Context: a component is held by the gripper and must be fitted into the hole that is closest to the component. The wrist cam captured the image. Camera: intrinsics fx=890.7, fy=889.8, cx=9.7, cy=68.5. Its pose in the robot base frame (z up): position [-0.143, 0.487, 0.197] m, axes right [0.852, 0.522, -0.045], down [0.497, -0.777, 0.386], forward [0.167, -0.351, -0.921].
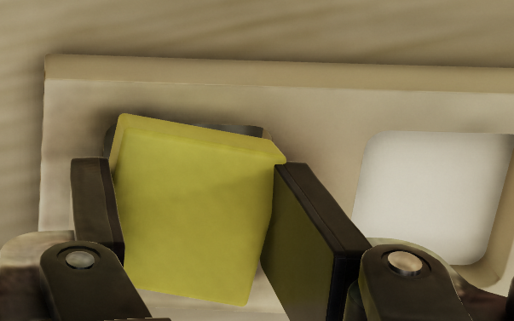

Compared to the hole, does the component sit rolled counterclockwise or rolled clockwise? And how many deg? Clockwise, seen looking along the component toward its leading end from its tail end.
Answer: 9.0 degrees clockwise

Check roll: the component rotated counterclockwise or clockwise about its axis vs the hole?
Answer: clockwise
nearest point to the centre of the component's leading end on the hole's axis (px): x=185, y=218

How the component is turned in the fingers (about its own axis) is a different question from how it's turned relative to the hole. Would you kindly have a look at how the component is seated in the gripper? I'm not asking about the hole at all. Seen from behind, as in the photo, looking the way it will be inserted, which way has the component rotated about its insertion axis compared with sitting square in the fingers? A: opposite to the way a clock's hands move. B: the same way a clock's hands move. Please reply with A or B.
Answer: B

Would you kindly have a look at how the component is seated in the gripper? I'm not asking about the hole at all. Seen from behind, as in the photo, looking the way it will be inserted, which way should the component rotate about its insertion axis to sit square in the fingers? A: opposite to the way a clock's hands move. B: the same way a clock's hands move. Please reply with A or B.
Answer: A
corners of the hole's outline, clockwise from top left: x=105, y=120, x=276, y=127, x=252, y=280, x=94, y=272
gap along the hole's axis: 6 mm
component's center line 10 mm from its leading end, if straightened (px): x=184, y=226
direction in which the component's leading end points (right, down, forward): [0.01, -0.24, 0.97]
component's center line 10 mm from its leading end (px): x=187, y=219

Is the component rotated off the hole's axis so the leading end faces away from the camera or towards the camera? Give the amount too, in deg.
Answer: 8.1 degrees away
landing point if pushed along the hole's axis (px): x=174, y=183

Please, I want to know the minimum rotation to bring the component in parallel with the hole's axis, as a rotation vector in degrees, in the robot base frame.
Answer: [9, 3, 0]
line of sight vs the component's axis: 24.1 degrees

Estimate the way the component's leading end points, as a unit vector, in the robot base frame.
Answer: [0.05, -0.15, -0.99]
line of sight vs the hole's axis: 32.1 degrees
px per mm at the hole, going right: 4.9

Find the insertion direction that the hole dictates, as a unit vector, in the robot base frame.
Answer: [0.00, 0.00, -1.00]
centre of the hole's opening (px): x=181, y=203

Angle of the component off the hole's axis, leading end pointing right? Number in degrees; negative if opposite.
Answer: -4.3

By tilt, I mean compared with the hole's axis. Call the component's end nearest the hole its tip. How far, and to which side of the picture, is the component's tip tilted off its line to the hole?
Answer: 4.3° to the left

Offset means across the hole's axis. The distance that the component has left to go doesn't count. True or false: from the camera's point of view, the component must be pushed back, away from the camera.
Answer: True

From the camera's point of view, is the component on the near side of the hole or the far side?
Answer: The near side.
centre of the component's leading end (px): x=177, y=198
